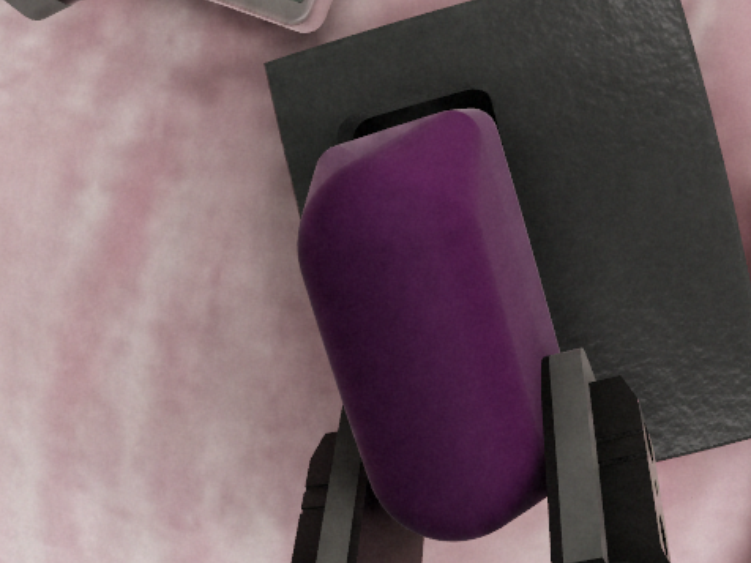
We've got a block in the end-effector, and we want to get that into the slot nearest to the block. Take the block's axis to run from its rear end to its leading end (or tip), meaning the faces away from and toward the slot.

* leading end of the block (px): [466, 297]
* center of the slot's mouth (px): [449, 270]
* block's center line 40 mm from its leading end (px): [404, 377]
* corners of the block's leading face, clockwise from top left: [345, 146], [490, 101], [584, 442], [445, 467]
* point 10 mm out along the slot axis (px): [441, 277]
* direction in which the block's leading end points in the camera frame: [0.22, -0.15, 0.96]
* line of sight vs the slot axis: 12 deg
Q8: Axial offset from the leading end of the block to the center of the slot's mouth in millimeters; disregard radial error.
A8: Unclear when looking along the axis: roughly 0 to 10 mm. A side view would help.
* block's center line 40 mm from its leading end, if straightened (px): [423, 348]
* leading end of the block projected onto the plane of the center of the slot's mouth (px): [472, 290]
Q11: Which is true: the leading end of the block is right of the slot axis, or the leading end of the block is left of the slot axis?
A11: right
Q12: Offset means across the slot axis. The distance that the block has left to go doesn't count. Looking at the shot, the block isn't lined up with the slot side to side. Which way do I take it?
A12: Left
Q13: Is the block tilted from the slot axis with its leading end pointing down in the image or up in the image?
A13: up
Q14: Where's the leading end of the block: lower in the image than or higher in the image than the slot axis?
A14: lower
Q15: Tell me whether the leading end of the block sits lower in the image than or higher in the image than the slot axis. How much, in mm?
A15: lower, 4 mm
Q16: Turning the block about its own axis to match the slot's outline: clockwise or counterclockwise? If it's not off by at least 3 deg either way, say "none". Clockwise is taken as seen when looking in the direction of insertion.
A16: none
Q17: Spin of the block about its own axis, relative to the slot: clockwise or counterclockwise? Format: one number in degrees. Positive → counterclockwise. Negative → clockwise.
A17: 1
